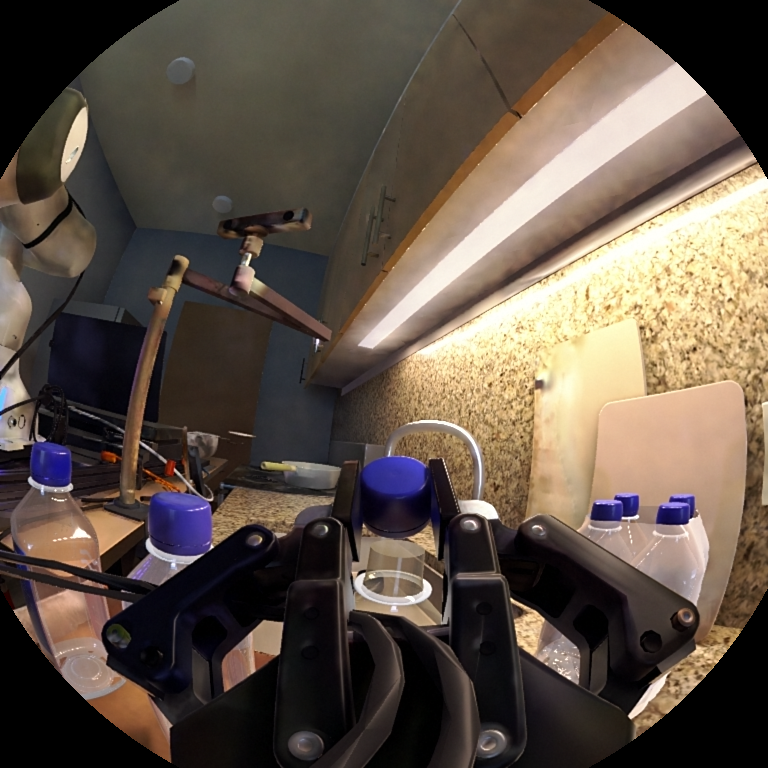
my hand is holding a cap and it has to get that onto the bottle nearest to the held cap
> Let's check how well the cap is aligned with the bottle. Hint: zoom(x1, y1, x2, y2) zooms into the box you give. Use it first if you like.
zoom(350, 440, 470, 560)
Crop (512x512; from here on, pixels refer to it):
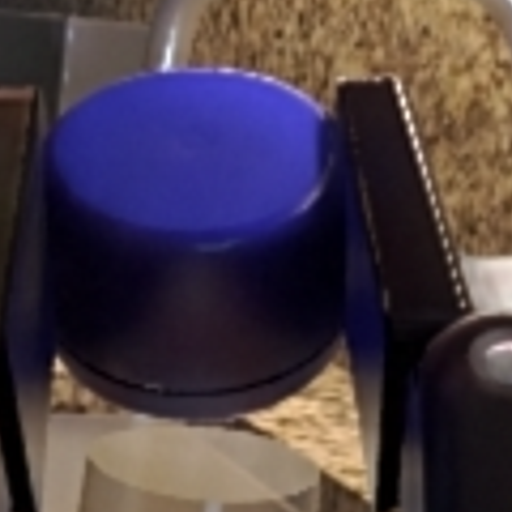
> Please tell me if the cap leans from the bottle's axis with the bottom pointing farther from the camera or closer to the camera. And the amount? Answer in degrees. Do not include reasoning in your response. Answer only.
Farther, 32 degrees
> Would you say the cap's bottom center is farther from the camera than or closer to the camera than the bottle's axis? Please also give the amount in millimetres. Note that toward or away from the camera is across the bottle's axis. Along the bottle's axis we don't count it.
Farther, 1.7 mm
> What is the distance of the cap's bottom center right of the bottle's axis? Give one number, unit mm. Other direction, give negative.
-2.2
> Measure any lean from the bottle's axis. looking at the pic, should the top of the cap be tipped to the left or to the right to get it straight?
right
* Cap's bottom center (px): (197, 317)
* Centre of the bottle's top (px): (203, 459)
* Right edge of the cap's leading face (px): (349, 320)
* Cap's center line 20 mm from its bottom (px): (193, 157)
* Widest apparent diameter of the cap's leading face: 302 px
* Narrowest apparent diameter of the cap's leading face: 202 px
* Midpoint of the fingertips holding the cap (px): (194, 160)
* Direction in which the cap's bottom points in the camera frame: [0.04, 0.95, 0.32]
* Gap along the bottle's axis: 14.4 mm
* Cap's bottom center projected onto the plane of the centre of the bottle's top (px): (182, 452)
